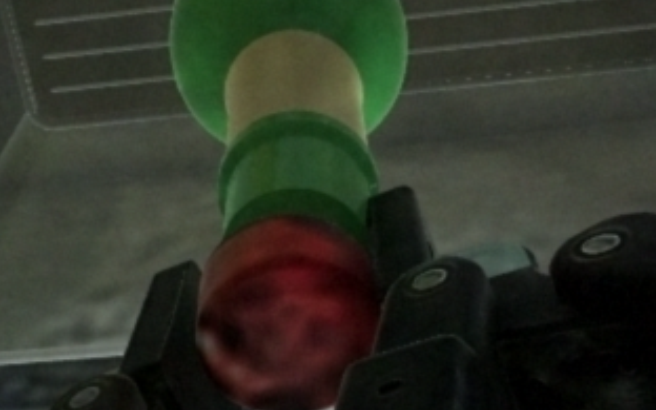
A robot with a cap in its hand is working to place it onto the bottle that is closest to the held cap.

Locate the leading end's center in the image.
(287,292)
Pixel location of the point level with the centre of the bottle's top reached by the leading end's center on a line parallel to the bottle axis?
(289,265)
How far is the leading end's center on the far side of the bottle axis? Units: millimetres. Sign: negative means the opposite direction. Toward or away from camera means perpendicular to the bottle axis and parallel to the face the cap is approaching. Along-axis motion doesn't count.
2
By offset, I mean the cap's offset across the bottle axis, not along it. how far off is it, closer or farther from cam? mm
farther, 2 mm
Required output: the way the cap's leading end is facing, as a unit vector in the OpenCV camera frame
[-0.02, -0.49, 0.87]
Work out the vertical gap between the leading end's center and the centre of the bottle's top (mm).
7 mm
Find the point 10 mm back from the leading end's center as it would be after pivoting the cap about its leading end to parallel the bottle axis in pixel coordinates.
(285,334)
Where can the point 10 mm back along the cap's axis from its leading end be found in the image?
(291,331)
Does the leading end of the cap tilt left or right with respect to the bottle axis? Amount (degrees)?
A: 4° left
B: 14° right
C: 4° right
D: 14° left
A
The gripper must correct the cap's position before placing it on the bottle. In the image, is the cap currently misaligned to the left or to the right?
To the left
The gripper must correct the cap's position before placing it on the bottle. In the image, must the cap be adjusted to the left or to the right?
To the right
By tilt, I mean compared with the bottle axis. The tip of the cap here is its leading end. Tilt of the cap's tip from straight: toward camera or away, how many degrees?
Away, 2°
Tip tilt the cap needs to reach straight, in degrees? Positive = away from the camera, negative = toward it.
-2°
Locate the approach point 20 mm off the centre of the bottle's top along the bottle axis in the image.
(292,336)
